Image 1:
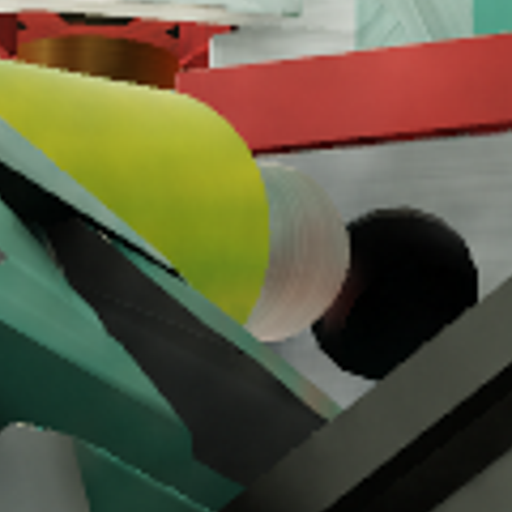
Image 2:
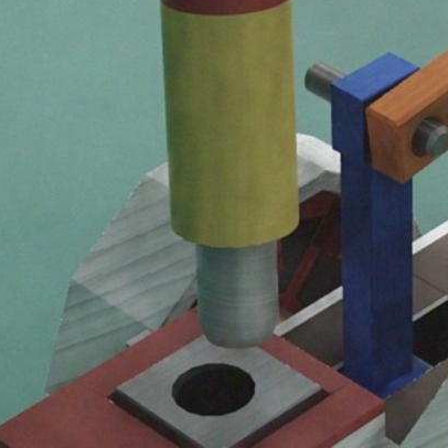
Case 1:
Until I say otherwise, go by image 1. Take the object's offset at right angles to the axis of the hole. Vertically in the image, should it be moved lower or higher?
Lower

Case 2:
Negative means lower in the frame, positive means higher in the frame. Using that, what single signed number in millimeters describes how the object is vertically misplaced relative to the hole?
+1.4 mm

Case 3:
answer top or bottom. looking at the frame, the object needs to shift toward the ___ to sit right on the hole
bottom

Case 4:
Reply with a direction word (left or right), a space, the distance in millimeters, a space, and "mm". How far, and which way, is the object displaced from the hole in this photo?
left 5.4 mm

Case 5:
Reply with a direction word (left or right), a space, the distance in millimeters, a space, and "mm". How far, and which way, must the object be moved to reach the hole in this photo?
right 5.4 mm

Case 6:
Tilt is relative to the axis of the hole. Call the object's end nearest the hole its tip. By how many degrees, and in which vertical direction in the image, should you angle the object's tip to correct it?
10° down

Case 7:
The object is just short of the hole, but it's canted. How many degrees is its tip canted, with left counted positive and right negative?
-10°

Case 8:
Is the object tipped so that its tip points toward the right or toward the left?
Its tip points toward the right.

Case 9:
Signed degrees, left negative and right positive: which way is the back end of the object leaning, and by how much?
-10°
